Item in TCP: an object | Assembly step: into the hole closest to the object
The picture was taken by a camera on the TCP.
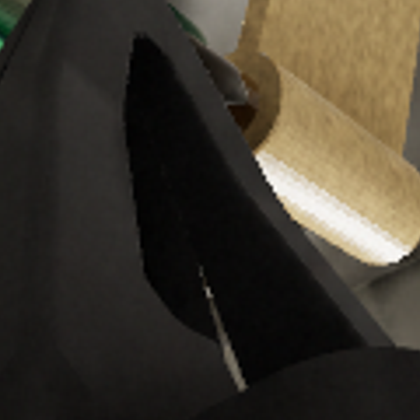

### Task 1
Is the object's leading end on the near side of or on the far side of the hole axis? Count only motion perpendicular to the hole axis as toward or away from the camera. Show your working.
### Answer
Leading end at [243, 98], hole at [231, 106]
Gap along the axis ≈ 1.4 mm
Pushed straight in, it lands at [248, 102]
Its miss has a component of 12.5 px to the near side
Scale that way ≈ 5.2 px/mm
Offset = 12.5 / 5.2 = 2.4 mm
Final answer: near side
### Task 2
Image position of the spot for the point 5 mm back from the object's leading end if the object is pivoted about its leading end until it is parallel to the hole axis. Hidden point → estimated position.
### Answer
[223, 84]
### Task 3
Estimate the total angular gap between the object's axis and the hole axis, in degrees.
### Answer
6
